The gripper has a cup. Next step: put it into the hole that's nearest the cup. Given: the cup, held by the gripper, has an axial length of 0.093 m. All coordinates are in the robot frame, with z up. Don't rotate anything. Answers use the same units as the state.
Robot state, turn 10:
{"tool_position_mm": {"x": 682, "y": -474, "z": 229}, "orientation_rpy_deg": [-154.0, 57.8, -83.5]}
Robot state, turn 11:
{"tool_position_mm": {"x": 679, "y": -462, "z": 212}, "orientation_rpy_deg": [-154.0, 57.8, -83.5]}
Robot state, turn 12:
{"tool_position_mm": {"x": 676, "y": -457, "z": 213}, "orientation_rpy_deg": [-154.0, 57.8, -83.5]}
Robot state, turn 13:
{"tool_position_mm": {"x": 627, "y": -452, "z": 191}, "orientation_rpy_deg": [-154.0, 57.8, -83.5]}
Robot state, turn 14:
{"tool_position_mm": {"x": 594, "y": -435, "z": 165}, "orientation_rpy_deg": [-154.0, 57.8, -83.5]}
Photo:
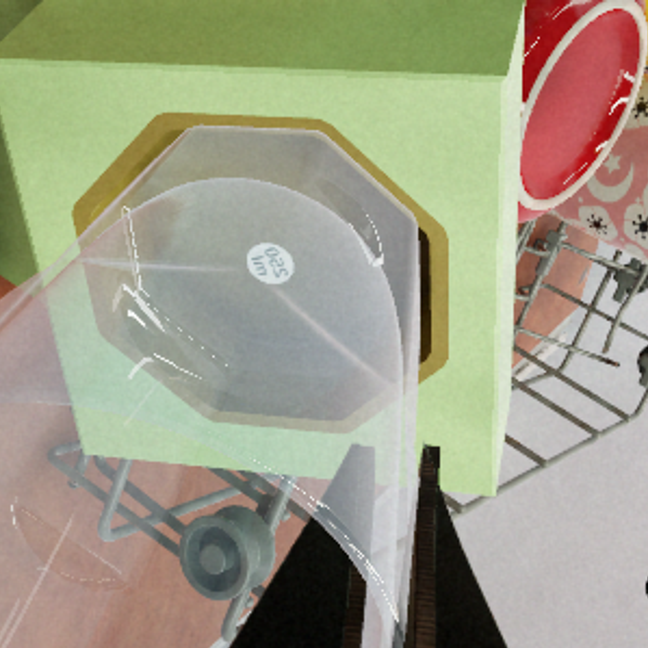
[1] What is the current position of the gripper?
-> {"x": 594, "y": -435, "z": 165}
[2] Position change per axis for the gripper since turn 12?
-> {"x": -82, "y": 22, "z": -48}
